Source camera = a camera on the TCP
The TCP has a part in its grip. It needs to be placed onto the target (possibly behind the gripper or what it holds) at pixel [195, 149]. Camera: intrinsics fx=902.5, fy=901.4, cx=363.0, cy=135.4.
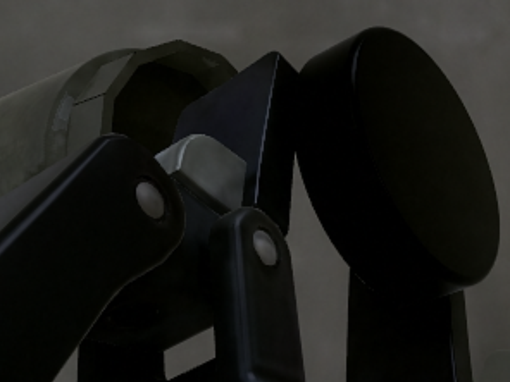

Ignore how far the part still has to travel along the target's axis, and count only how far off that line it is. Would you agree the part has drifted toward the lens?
No
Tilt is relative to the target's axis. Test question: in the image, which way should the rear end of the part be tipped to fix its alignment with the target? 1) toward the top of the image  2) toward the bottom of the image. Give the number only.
2
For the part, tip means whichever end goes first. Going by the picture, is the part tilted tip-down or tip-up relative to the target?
tip-down
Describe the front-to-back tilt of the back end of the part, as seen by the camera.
Leaning away from the camera
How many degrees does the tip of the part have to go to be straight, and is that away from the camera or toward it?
12°, away from the camera
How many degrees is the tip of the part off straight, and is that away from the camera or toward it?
12°, toward the camera
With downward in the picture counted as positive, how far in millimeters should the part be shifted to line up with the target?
-11.6 mm
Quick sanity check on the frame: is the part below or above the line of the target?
Below
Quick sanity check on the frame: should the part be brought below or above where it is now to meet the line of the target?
Above
